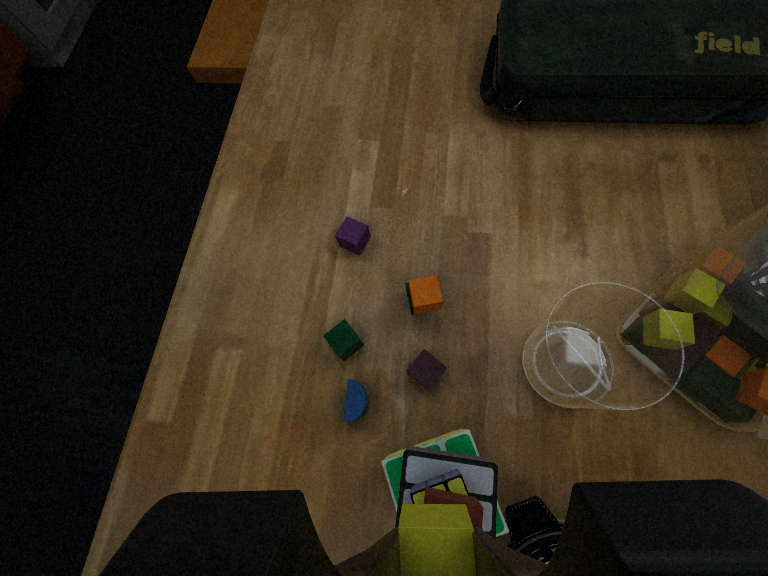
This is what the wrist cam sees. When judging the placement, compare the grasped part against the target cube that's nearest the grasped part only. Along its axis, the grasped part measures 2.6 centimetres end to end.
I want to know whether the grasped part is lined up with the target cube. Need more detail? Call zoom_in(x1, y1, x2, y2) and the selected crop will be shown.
zoom_in(360, 396, 540, 576)
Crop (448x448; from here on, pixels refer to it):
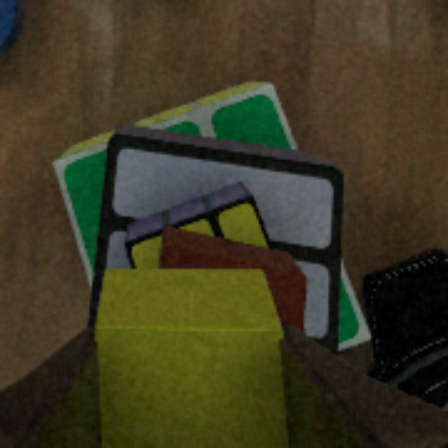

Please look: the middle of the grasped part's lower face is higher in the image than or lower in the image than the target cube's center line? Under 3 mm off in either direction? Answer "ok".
ok

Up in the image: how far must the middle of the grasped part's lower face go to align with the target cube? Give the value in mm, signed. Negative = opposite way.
-2

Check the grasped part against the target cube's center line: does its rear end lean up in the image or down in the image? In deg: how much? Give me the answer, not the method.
down, 7°

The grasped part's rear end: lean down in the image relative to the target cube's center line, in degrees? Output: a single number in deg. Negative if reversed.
+7

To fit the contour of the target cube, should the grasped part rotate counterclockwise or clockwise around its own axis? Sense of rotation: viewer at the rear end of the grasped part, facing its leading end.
clockwise
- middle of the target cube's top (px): (226, 342)
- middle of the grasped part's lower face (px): (187, 356)
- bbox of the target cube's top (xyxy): [142, 244, 309, 446]
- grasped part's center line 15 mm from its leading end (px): (190, 399)
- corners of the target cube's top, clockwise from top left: (163, 244), (309, 276), (294, 446), (142, 409)

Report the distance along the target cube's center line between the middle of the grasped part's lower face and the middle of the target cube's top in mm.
Unclear from nearly end-on: about 3 to 24 mm. A look from the side would help.
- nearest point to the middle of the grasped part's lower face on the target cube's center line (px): (234, 371)
